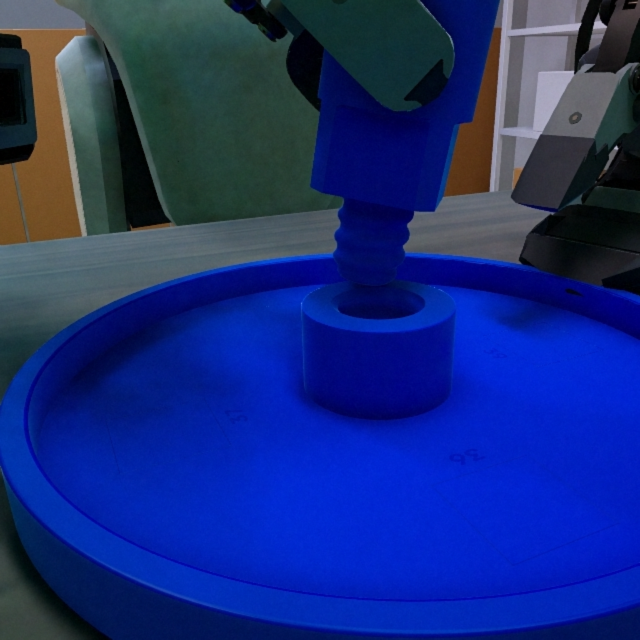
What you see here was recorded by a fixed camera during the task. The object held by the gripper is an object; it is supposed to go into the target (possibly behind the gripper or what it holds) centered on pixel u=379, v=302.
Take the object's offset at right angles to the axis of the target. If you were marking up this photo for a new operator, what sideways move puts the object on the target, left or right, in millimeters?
Right, 4.1 mm

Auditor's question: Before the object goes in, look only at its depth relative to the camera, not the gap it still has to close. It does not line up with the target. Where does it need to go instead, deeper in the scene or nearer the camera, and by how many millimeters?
Nearer the camera, 16.5 mm

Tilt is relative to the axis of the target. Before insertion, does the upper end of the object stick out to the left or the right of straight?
right

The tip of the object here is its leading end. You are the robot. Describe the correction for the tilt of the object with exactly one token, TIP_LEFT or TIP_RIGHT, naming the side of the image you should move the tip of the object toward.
TIP_RIGHT
